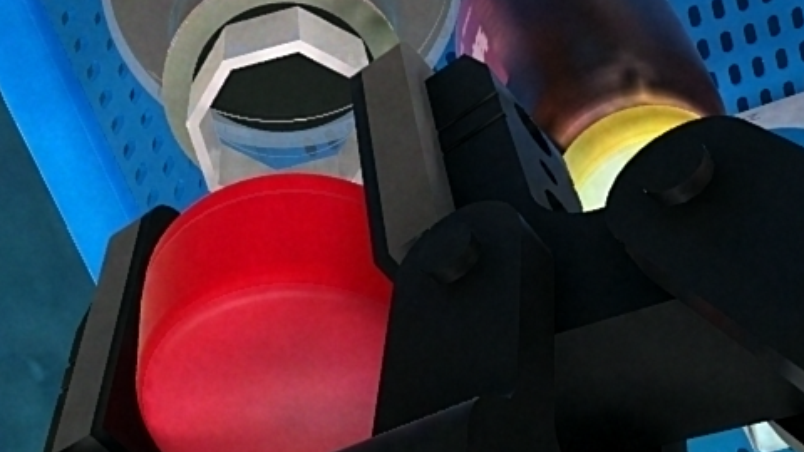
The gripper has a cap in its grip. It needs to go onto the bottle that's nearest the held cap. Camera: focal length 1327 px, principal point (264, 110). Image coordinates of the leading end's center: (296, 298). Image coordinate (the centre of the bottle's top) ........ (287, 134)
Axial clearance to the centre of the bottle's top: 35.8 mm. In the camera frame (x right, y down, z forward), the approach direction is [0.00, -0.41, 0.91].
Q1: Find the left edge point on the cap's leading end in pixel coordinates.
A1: (145, 300)
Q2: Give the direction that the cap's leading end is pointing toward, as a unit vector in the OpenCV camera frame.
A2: [0.03, -0.51, 0.86]
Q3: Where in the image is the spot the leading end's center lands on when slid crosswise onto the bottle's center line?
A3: (293, 285)
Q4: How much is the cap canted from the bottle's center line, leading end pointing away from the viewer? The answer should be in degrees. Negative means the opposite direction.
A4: -6
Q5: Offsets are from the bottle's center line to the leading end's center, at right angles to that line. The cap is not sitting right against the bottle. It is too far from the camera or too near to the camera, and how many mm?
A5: Too far from the camera, by 1.5 mm.
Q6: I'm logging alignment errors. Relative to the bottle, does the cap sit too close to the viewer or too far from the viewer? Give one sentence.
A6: It sits too far from the viewer.
